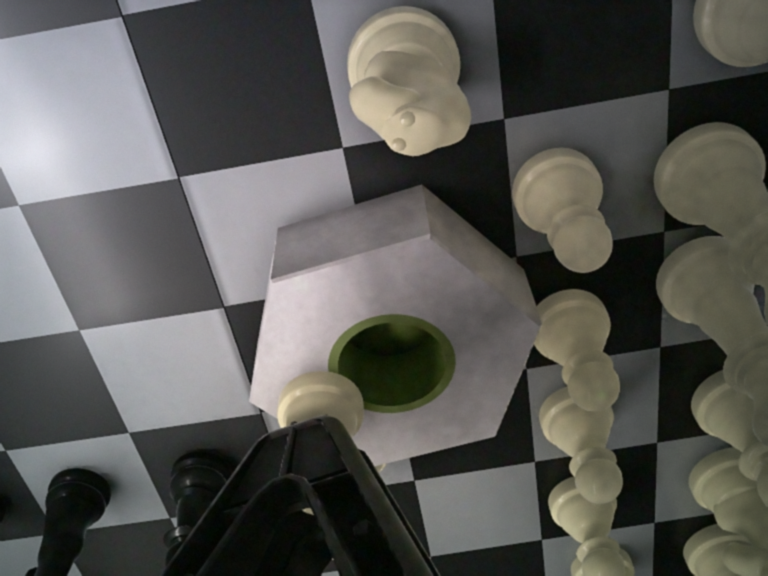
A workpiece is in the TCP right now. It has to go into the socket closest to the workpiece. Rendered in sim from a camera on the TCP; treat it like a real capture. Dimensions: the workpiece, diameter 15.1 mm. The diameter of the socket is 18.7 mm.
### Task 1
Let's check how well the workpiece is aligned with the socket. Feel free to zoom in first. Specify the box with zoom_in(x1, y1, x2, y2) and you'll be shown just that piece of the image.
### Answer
zoom_in(120, 146, 550, 576)
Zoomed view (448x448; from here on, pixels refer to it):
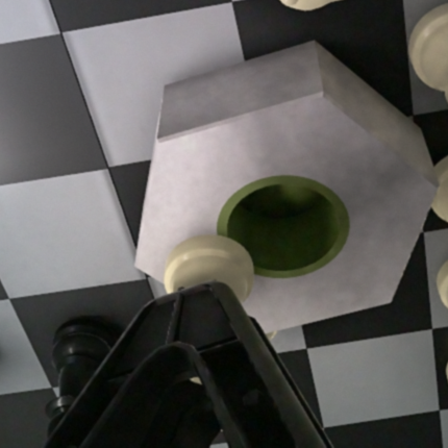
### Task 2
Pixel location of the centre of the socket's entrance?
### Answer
[283, 229]
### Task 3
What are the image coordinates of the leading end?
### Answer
[209, 267]
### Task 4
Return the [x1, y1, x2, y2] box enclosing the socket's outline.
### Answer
[227, 183, 339, 270]
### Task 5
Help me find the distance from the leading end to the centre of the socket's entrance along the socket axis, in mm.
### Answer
0.0
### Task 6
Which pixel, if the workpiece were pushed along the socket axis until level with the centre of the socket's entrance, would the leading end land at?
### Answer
[209, 267]
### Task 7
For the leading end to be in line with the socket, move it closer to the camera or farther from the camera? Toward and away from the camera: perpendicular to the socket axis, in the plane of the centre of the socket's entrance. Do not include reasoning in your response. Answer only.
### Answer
Closer
